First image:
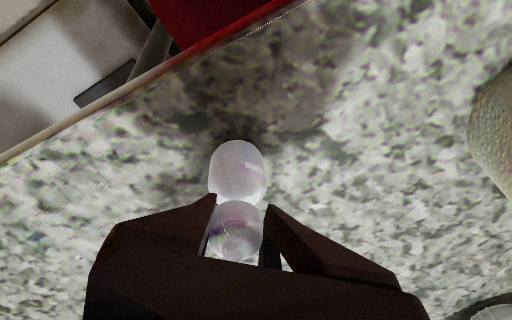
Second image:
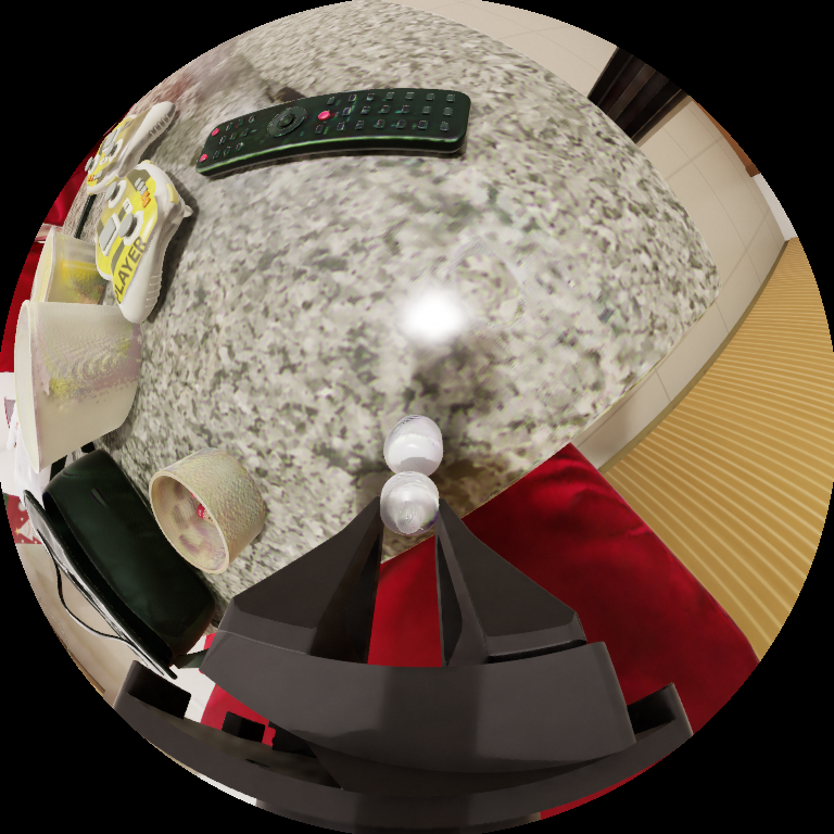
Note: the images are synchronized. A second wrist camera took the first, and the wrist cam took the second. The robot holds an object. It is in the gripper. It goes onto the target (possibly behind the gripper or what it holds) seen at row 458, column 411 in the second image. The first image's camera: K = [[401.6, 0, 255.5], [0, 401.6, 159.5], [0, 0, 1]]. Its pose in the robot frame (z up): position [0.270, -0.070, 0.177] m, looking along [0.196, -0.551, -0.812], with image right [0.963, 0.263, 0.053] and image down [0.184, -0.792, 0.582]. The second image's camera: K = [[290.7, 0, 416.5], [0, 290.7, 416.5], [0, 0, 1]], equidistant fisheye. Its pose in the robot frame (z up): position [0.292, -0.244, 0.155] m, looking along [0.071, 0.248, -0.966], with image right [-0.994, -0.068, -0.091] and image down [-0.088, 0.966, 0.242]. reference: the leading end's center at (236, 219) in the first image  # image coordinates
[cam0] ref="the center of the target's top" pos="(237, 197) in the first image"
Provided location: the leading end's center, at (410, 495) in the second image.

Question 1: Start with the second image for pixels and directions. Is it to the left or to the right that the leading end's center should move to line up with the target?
Left
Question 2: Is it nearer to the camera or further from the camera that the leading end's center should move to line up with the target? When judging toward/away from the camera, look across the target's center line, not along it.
Nearer
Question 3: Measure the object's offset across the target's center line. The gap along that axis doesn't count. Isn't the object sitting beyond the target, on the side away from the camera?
Yes
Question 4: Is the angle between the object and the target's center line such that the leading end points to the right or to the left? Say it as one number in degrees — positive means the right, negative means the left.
-4.5
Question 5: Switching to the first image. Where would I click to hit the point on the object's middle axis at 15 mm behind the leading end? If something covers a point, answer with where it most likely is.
(234, 246)
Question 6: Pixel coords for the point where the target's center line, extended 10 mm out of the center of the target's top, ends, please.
(238, 212)
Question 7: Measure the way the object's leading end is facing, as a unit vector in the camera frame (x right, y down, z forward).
[0.02, -0.57, 0.82]
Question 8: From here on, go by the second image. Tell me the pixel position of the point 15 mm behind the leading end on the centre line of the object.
(408, 516)
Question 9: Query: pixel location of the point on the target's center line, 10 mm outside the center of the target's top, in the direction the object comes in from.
(408, 467)
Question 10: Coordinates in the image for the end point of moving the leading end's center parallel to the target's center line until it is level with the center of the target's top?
(415, 472)
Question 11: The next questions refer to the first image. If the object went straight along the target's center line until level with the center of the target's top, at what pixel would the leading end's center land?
(236, 185)
